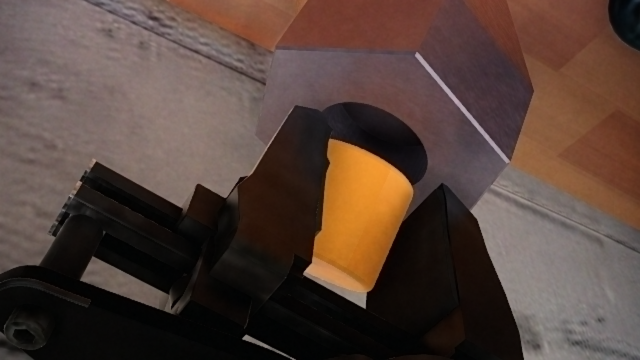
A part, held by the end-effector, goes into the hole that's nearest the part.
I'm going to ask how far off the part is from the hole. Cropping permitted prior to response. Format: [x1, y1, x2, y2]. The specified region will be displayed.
[220, 50, 500, 330]
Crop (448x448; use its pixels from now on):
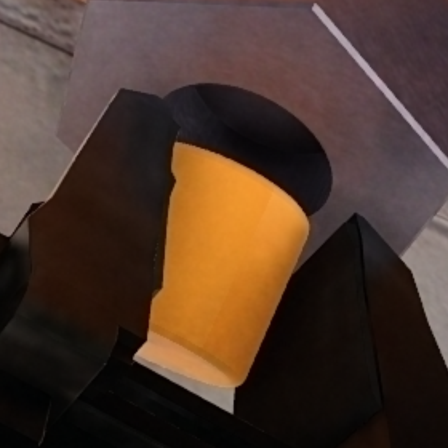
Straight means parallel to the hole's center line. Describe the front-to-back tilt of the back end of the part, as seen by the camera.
Leaning away from the camera
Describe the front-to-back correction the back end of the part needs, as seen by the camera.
Leaning toward the camera
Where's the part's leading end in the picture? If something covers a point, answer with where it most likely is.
(222, 187)
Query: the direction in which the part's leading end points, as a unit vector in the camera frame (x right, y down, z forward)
[0.42, -0.87, 0.27]
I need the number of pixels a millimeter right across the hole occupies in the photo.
6.9
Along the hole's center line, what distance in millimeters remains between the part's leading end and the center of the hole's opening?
6 mm
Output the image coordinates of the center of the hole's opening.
(239, 157)
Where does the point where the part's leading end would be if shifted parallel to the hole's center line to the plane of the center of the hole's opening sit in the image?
(238, 158)
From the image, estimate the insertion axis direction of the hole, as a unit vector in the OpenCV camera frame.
[0.40, -0.72, 0.57]
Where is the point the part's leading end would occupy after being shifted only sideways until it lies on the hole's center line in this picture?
(224, 186)
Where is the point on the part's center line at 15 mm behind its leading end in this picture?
(179, 281)
